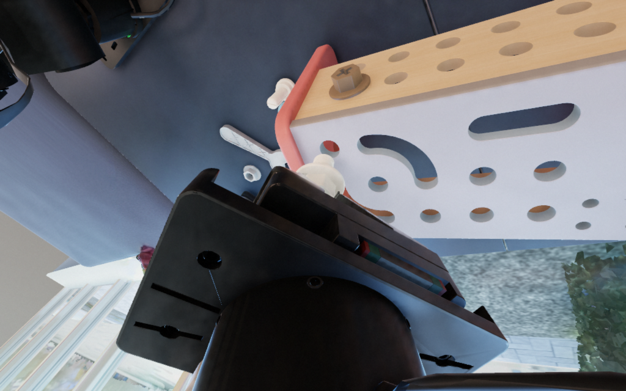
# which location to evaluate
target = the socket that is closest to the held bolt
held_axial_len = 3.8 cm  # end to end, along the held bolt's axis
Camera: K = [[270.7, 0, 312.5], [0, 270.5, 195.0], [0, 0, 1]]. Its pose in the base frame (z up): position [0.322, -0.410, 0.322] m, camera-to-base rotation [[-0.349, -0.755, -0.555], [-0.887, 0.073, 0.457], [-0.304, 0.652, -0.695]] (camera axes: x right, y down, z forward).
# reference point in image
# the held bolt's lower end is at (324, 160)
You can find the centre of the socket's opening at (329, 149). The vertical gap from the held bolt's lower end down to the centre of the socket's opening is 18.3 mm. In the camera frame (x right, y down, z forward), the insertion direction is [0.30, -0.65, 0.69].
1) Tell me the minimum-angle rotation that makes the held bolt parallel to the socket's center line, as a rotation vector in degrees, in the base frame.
[-8, 3, 0]

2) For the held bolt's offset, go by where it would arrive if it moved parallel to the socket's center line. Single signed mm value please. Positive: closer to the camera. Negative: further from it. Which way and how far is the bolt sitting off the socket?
3

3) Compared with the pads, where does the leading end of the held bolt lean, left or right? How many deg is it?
Right, 0.1°

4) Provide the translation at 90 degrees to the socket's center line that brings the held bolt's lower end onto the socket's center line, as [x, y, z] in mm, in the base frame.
[-2.0, 2.3, 0.0]

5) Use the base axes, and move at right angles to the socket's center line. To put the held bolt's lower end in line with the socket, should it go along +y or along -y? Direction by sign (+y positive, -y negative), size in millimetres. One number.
2

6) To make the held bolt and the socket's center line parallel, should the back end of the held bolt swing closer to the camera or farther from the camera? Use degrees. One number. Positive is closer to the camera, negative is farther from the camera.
-2.8

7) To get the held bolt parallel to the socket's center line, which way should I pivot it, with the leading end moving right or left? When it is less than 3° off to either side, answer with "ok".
Right

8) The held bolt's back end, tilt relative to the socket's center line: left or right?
Right
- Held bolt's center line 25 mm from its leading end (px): (319, 183)
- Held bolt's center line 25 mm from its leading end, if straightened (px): (314, 182)
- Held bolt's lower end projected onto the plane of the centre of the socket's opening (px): (331, 146)
